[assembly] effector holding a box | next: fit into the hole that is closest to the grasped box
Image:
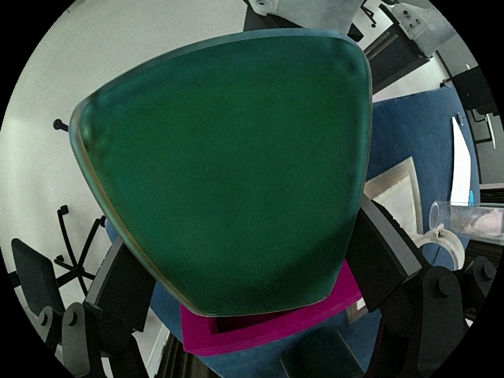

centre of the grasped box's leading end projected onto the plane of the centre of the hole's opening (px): x=263, y=309
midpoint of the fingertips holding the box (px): x=238, y=226
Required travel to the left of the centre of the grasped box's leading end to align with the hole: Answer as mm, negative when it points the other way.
0.1
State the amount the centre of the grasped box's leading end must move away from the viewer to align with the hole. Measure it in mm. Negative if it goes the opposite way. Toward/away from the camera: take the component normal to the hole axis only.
2.2
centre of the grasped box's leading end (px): x=259, y=298
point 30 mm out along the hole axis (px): x=256, y=289
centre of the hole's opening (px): x=262, y=307
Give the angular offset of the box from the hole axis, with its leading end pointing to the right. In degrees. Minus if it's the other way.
1
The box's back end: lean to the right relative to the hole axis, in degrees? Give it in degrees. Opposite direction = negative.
-1
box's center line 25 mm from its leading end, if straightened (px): x=253, y=279
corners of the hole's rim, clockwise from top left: x=205, y=307, x=306, y=275, x=320, y=299, x=210, y=335
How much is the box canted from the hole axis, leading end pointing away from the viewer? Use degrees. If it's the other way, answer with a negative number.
-1
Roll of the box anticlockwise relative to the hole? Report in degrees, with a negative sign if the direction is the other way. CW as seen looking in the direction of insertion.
-12
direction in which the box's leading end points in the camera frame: [0.16, 0.84, 0.52]
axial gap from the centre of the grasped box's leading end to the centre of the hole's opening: 21.1 mm
